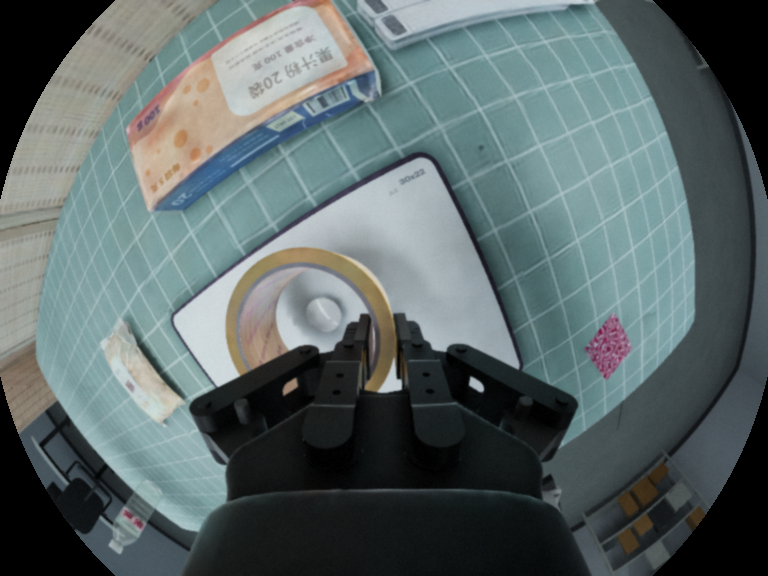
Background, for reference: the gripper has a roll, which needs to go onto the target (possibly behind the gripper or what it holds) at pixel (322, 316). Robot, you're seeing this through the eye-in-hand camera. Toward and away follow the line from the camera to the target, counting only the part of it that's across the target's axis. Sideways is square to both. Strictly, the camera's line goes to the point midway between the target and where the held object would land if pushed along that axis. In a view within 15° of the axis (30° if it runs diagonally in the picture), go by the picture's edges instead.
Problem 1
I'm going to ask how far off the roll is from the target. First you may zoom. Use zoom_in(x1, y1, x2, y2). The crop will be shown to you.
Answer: zoom_in(240, 220, 420, 400)
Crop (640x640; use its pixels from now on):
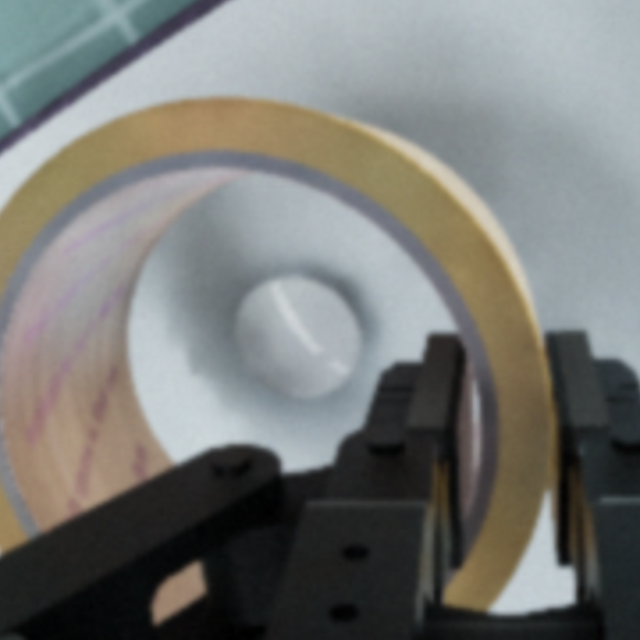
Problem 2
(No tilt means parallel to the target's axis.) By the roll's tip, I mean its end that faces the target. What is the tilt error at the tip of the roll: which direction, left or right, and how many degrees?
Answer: Right, 5°
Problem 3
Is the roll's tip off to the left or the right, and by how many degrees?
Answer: The right, 5°
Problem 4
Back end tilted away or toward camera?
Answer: toward
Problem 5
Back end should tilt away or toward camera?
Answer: away
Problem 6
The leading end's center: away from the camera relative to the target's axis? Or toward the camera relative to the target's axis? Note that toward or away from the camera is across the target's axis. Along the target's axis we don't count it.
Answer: Toward
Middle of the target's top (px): (293, 343)
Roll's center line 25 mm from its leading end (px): (272, 381)
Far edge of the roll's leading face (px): (200, 537)
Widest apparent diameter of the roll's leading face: 465 px
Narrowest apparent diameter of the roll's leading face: 442 px
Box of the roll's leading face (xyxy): [86, 115, 539, 572]
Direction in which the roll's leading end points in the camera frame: [-0.01, -0.08, 1.00]
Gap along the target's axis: 18.3 mm
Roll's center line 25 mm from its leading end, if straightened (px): (273, 408)
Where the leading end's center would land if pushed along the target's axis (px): (318, 321)
